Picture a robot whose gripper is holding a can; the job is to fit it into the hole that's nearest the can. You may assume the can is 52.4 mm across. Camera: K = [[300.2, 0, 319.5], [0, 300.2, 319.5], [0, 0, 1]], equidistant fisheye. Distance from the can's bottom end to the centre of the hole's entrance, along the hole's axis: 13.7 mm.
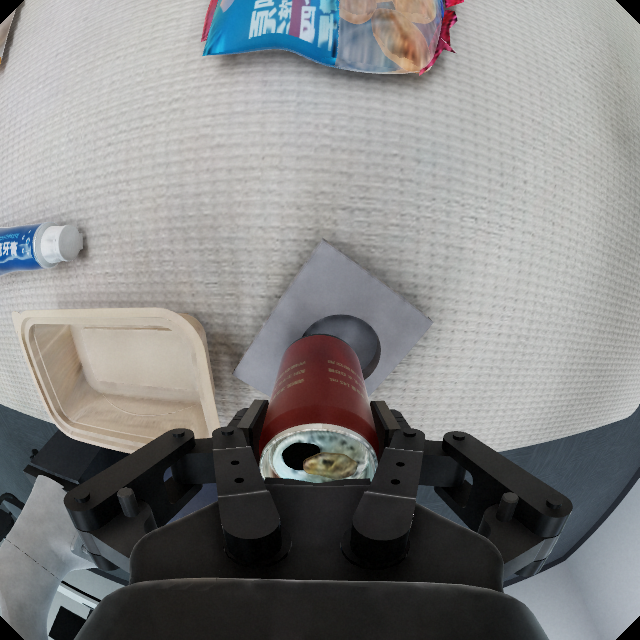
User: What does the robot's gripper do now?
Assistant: Move the can 14 mm right and 4 mm towards the camera. Then push it straight in.
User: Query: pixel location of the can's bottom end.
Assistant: [319, 370]
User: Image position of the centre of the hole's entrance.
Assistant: [339, 353]
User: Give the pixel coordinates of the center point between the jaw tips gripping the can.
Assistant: [319, 421]
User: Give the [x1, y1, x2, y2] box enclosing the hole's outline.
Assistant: [297, 314, 380, 388]
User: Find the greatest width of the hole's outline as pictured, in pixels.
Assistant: 83 px
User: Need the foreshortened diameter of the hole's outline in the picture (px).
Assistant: 73 px
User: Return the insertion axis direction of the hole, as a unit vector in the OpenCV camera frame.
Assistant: [-0.01, -0.36, 0.93]
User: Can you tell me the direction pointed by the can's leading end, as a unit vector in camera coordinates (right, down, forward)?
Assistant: [0.01, -0.33, 0.94]
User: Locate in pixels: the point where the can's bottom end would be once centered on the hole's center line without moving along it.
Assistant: [341, 363]
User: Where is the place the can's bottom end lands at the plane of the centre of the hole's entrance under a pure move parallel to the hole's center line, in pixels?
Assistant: [319, 360]
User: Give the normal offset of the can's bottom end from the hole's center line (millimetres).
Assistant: 15 mm
